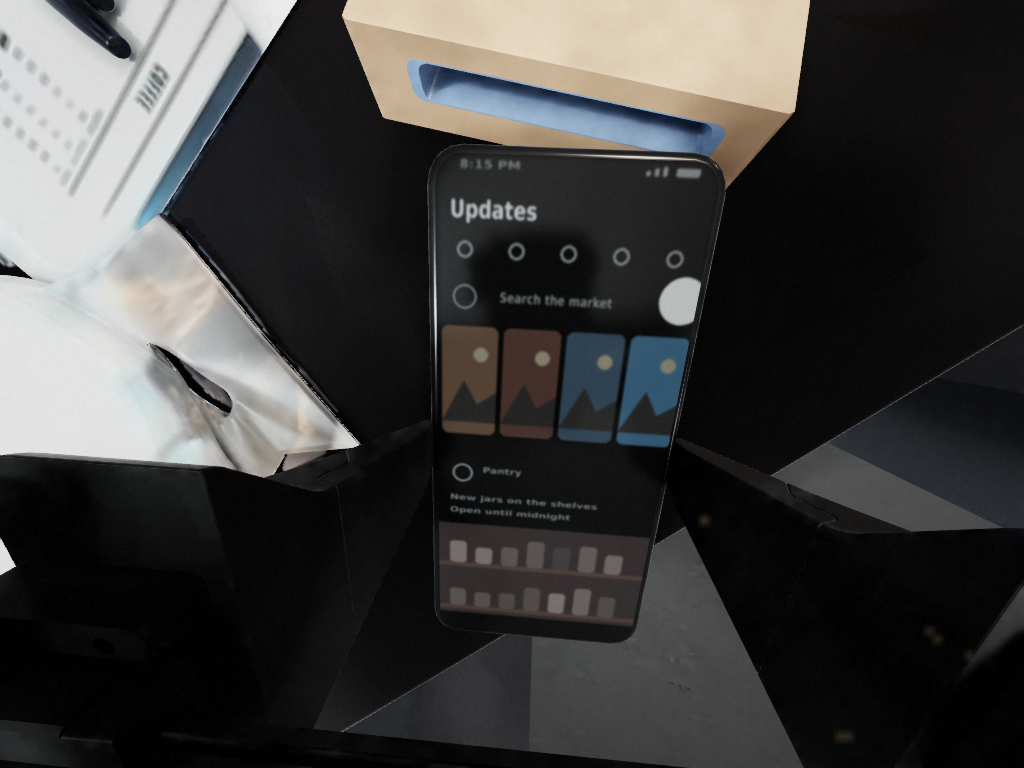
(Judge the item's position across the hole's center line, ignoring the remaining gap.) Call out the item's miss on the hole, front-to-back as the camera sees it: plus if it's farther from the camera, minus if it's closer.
-1.6 mm

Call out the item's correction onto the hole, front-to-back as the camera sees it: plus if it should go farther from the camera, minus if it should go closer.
+1.6 mm

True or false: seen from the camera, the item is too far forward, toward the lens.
True

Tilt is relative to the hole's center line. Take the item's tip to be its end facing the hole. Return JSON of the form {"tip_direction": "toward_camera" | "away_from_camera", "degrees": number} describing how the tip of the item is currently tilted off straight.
{"tip_direction": "toward_camera", "degrees": 24.2}

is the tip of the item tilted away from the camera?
no

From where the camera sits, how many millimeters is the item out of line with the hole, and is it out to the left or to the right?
6.1 mm, to the right

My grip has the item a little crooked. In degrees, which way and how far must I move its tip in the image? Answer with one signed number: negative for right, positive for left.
-10.7°
